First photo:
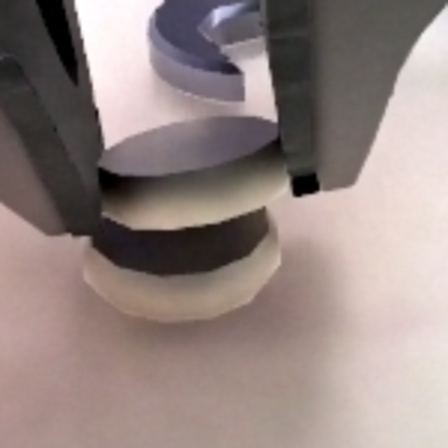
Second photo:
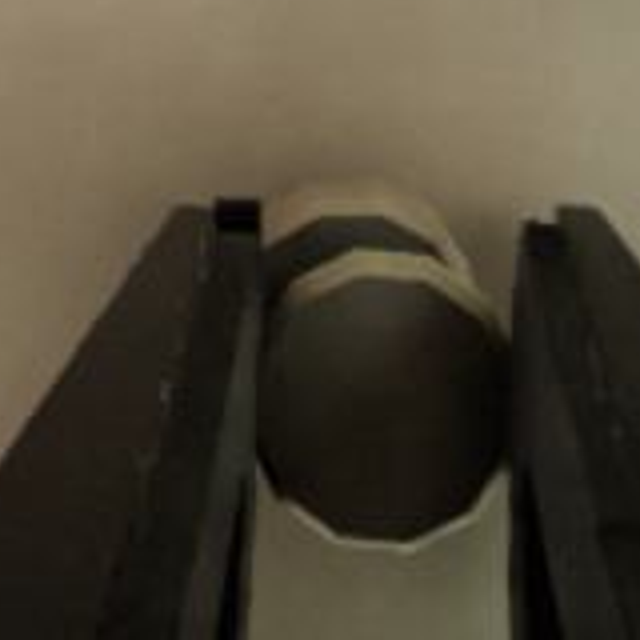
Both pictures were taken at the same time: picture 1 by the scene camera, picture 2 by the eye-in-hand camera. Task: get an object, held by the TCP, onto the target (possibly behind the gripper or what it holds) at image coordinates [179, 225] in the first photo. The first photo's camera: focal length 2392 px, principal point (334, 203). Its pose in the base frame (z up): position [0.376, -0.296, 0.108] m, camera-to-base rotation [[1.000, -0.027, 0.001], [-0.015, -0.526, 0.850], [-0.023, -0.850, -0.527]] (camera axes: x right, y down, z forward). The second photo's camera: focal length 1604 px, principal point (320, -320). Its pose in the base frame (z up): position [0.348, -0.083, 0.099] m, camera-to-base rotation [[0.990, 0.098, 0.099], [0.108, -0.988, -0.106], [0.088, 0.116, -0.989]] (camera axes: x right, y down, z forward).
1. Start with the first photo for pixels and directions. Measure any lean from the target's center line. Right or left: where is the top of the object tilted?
left

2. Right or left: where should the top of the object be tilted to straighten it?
right

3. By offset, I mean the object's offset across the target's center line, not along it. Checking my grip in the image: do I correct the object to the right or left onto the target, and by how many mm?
Left, 1.7 mm

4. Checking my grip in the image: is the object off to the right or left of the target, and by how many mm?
Right, 1.7 mm

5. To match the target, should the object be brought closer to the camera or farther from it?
Farther

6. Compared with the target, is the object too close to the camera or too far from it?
Too close

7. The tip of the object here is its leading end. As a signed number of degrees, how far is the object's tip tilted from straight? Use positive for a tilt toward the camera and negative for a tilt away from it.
+14°

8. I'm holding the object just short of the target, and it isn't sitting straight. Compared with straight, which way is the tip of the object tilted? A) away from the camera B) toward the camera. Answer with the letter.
B
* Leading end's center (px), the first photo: (199, 198)
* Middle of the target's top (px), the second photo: (349, 325)
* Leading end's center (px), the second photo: (382, 384)
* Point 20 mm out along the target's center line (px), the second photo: (391, 532)
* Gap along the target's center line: 3.6 mm
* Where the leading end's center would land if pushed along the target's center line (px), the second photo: (375, 352)
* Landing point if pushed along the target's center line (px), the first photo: (201, 236)
